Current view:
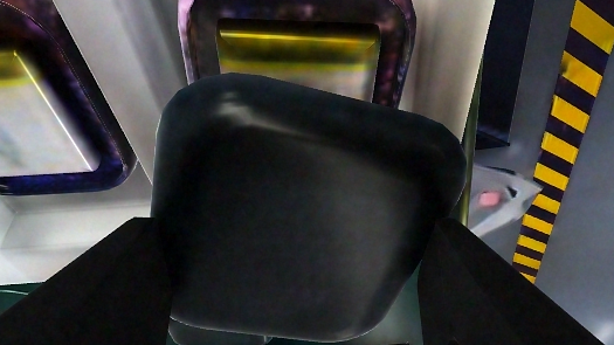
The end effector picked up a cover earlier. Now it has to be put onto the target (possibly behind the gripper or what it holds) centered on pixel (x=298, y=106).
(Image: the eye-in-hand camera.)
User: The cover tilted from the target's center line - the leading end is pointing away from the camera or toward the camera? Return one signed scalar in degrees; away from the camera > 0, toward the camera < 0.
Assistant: 9.0
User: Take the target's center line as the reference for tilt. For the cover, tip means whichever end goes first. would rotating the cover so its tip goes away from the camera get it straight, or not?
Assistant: no
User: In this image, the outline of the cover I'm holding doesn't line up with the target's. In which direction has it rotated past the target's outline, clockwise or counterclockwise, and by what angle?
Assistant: Clockwise, 13.7°.
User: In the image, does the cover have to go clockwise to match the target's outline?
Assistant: No.
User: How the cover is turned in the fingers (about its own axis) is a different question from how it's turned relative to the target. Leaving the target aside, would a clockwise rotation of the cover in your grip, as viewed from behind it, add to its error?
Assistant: Yes
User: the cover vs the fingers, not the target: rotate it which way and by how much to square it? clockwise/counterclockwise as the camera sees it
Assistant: counterclockwise, 13.9°
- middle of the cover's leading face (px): (294, 234)
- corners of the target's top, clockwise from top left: (211, 30), (383, 37), (364, 163), (232, 160)
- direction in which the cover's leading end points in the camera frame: [-0.06, -0.63, 0.77]
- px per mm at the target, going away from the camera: 4.3
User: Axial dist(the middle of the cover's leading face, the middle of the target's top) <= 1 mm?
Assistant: no
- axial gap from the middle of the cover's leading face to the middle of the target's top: 27.7 mm
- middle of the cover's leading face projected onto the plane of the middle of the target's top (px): (298, 106)
